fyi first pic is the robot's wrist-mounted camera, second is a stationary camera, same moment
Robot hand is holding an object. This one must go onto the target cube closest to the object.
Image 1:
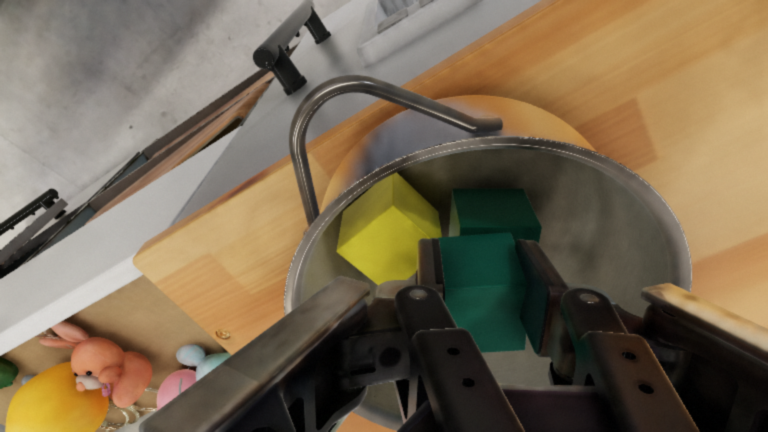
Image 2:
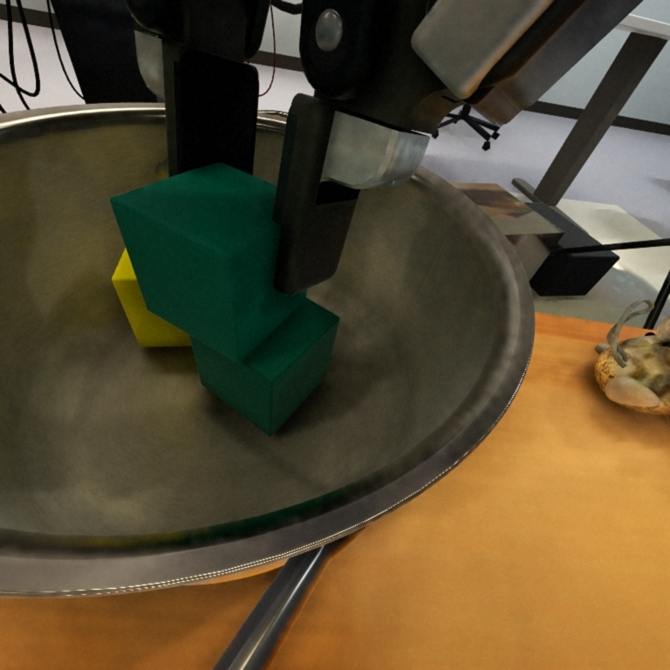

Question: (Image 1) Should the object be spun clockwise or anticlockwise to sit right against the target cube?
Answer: clockwise

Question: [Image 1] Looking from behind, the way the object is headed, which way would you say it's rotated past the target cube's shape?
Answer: Counterclockwise.

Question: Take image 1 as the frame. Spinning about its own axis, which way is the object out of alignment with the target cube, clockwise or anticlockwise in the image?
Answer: It's out anticlockwise.

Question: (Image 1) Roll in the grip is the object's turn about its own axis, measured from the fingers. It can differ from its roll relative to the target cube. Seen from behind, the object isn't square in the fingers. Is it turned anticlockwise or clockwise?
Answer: anticlockwise

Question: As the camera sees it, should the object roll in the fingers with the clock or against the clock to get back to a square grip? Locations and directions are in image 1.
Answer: with the clock

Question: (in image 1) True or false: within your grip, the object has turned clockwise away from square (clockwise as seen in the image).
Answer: False

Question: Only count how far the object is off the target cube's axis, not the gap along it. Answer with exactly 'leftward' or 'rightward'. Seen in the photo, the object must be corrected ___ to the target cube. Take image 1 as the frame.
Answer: rightward
